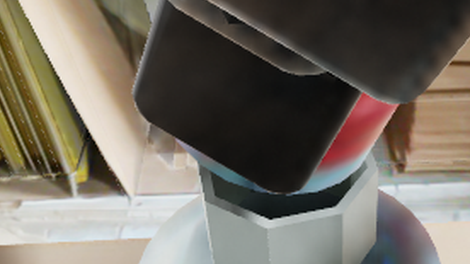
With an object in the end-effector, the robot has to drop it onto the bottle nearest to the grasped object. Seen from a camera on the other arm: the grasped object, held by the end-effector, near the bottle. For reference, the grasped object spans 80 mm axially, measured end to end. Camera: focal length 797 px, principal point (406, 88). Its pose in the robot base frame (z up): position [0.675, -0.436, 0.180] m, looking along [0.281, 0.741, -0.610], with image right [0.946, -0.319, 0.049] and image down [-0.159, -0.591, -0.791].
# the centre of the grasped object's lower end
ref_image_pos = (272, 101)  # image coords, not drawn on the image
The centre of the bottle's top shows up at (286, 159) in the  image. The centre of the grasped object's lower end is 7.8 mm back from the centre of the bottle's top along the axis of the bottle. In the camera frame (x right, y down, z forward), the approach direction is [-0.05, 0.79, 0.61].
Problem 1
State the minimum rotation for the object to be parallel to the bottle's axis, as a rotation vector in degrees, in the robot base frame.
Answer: [-14, -18, 0]
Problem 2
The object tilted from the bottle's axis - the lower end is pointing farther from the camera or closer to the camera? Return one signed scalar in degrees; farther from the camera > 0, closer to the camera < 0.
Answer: 12
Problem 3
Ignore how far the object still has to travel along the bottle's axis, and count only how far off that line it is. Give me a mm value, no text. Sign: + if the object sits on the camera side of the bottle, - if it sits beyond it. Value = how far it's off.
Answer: -3
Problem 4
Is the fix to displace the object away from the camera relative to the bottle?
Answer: No
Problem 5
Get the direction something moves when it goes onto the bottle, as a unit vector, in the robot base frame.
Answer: [0.00, 0.00, -1.00]
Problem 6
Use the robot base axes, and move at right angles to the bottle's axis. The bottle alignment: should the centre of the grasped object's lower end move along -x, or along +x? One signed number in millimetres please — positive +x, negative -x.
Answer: 1
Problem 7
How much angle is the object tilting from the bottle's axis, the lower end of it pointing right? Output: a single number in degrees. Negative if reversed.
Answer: -20
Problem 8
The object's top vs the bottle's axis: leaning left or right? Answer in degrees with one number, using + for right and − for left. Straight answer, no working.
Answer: 20
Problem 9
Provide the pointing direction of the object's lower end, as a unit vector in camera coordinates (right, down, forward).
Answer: [-0.41, 0.64, 0.65]
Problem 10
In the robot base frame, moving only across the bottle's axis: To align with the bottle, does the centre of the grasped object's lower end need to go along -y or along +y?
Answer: -y
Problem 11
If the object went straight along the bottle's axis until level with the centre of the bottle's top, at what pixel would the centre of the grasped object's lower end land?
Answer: (275, 143)
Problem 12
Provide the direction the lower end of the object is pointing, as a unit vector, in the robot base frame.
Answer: [-0.30, 0.24, -0.92]
